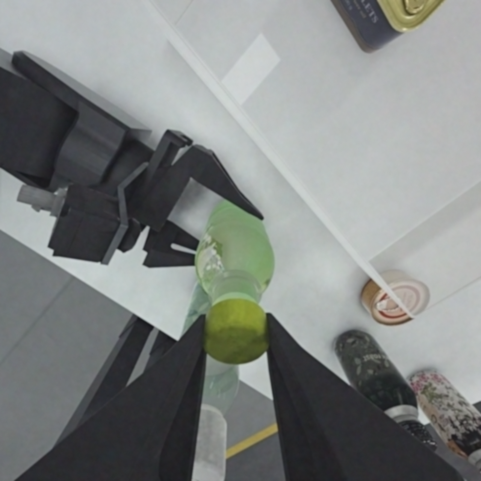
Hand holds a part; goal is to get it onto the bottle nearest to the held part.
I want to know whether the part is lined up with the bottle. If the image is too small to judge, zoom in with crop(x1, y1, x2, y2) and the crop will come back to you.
crop(180, 260, 280, 360)
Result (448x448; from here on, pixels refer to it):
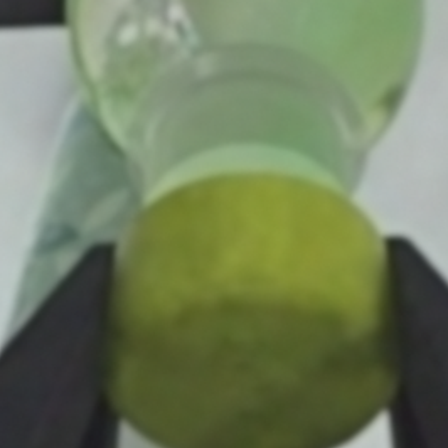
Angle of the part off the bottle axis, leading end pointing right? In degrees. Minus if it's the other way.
1
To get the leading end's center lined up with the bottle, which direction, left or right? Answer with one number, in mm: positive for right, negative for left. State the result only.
-0.3
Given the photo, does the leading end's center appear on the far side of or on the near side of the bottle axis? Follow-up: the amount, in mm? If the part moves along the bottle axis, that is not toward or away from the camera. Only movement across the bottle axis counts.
near side, 1.7 mm
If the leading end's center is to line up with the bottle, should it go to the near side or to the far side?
far side
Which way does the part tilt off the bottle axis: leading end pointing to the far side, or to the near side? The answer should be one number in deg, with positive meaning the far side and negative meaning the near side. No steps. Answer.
-6
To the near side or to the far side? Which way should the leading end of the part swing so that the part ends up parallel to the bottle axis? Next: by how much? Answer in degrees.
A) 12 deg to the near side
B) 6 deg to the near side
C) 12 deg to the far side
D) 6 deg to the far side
D
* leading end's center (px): (251,272)
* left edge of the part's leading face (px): (114,274)
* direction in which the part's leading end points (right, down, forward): [-0.02, -0.49, 0.87]
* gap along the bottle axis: 8.2 mm
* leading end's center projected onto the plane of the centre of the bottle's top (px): (250,221)
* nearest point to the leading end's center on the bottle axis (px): (248,284)
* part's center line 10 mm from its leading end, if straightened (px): (252,346)
